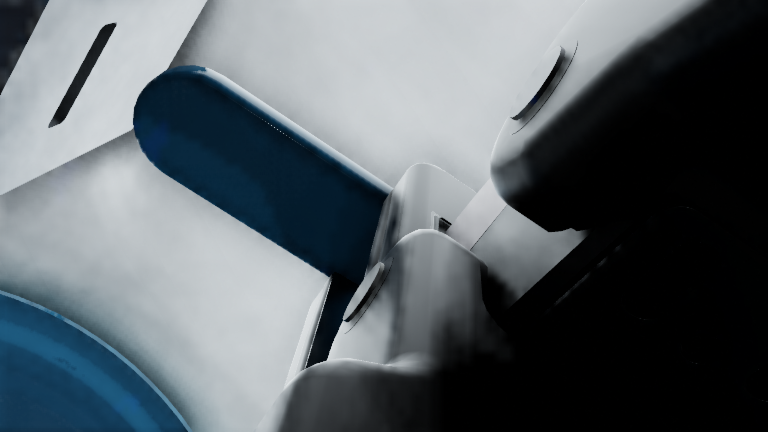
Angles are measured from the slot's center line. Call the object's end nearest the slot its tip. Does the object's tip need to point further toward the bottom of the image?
No

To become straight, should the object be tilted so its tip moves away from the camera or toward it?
It should be tilted so its tip moves away from the camera.

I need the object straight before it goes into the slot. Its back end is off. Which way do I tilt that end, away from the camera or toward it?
Toward the camera.

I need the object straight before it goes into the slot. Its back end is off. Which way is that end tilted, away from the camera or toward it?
Away from the camera.

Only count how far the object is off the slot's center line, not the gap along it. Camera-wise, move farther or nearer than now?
Farther

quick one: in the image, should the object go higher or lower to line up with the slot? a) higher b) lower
b

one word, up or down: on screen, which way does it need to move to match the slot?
down

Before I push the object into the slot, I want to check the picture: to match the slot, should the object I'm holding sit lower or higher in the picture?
lower
